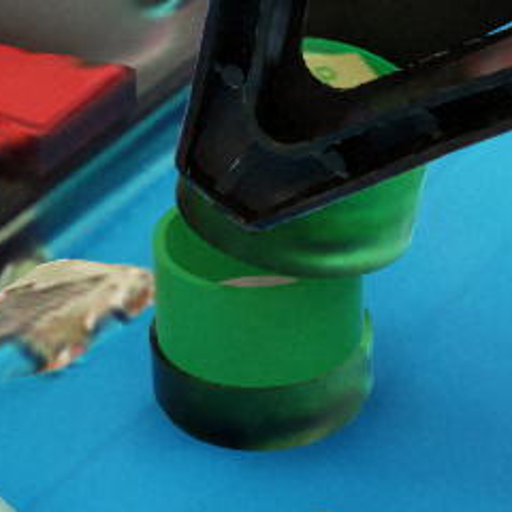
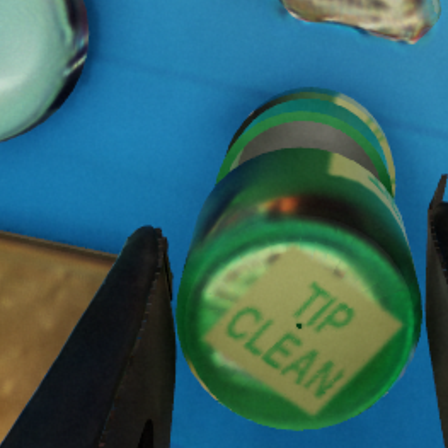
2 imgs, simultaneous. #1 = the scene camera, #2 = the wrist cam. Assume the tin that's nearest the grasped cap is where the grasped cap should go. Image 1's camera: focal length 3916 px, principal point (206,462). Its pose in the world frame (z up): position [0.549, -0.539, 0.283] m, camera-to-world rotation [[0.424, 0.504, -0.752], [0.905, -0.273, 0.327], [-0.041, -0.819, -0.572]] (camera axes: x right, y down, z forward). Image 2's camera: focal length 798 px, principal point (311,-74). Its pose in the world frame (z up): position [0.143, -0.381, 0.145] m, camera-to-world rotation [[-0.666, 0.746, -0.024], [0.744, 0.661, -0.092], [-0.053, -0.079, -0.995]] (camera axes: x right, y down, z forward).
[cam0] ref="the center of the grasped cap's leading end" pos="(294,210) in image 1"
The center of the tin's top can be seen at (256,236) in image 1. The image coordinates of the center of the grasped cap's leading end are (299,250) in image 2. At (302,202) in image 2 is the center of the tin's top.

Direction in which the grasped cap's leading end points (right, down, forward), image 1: [-0.16, 0.80, 0.58]
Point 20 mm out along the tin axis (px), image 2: (292,246)
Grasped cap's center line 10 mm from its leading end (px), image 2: (299,291)
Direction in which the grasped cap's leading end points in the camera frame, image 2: [-0.02, -0.11, 0.99]
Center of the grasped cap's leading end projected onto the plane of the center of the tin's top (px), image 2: (301,239)
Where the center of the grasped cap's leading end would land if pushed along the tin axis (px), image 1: (295,244)
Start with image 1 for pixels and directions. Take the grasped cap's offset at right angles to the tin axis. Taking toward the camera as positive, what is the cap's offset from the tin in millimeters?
2.2 mm
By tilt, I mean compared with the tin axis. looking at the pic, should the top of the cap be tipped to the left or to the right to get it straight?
left
